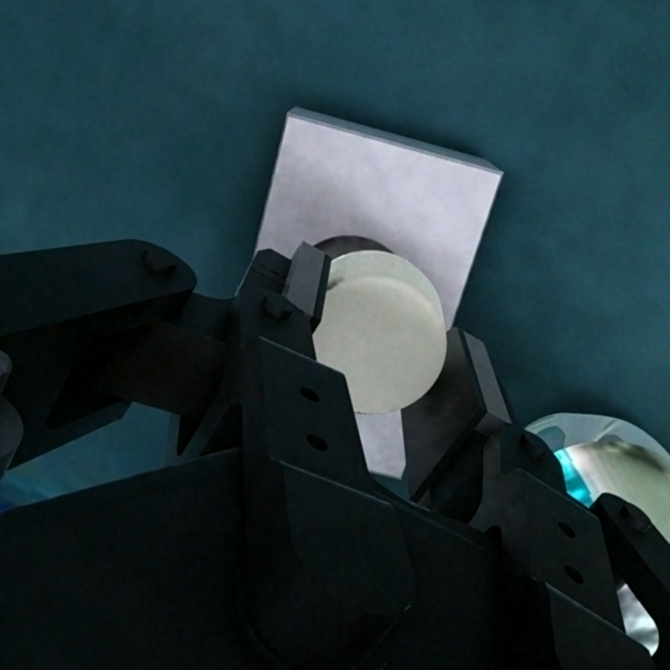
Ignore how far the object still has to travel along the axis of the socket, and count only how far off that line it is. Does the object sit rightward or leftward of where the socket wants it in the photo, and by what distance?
Rightward, 4.9 mm

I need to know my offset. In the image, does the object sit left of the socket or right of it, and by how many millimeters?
Right of it, 4.9 mm

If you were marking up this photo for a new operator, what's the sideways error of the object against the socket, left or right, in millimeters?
Right, 4.9 mm

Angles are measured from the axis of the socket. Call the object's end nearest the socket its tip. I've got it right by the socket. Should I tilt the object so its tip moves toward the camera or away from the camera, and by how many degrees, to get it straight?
Tip away from the camera, 3°

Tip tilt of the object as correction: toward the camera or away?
As correction, the tip should be tilted 3° away from the camera.

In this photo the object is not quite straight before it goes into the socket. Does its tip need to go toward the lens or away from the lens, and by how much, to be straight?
Away from the lens, 3°

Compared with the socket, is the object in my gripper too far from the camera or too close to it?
It's too close to the camera.

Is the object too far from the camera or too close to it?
Too close to the camera, by 5.4 mm.
